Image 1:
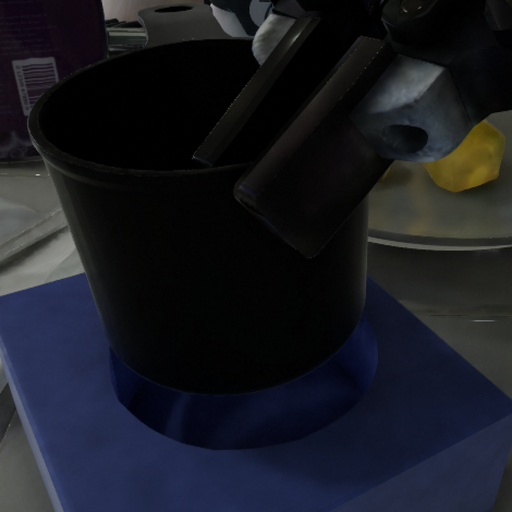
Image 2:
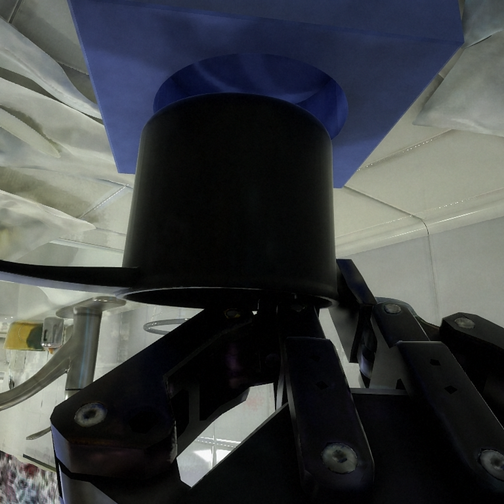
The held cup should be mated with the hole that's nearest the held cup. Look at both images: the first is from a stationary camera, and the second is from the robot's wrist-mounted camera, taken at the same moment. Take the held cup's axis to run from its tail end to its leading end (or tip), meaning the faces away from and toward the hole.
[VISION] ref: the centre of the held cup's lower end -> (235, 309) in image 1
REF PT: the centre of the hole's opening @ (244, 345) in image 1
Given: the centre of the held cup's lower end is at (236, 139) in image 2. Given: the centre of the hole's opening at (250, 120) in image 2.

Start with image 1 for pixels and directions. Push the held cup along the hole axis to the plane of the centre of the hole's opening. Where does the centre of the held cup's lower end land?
(237, 334)
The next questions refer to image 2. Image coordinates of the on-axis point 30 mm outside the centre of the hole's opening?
(250, 192)
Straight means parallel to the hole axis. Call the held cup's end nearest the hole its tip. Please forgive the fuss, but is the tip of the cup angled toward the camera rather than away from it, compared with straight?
Yes
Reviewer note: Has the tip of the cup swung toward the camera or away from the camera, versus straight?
The tip has swung 3° toward the camera.
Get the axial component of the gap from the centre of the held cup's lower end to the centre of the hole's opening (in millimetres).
8.9 mm
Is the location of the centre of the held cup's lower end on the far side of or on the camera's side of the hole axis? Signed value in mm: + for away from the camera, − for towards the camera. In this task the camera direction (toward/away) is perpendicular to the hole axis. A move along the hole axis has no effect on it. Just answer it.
-1.0
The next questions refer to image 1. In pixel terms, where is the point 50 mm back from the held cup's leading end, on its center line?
(214, 143)
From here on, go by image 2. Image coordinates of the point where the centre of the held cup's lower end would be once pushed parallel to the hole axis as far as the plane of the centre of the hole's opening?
(236, 118)
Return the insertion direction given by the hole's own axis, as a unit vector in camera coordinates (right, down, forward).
[0.00, -0.96, 0.28]
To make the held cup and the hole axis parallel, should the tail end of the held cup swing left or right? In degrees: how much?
Right, 1°
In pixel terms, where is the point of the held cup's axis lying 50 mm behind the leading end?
(232, 269)
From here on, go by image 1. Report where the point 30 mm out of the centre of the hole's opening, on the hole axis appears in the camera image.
(241, 255)
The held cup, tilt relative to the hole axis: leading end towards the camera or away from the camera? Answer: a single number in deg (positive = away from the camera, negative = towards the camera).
1
